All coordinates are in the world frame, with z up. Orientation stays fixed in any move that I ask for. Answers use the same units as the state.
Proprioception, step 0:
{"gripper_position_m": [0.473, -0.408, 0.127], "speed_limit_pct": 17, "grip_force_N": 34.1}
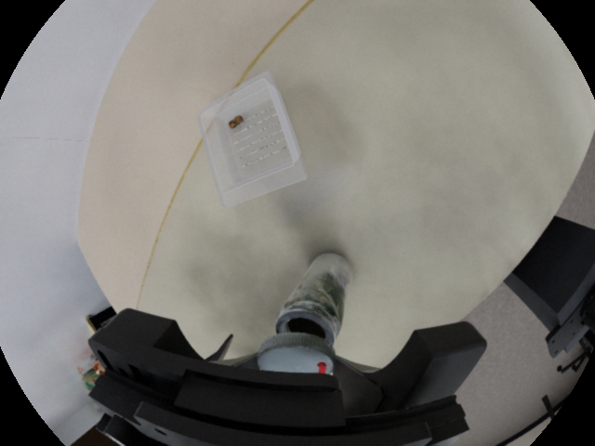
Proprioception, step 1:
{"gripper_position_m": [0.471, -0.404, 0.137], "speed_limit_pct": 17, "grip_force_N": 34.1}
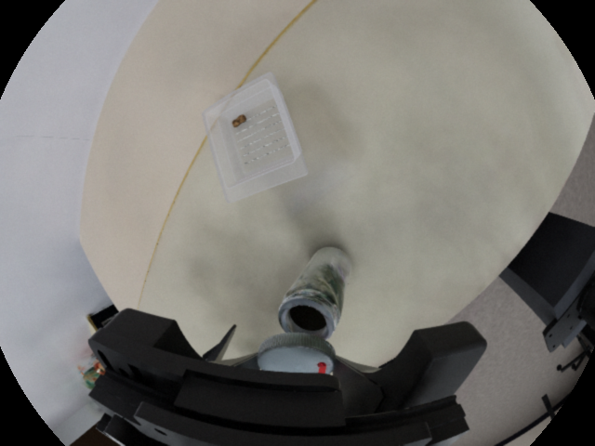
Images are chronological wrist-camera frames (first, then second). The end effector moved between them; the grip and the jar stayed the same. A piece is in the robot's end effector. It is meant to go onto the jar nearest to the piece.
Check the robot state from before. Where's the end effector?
[0.471, -0.404, 0.137]

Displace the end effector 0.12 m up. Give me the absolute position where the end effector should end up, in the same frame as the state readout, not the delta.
[0.471, -0.404, 0.257]

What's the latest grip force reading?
34.1 N
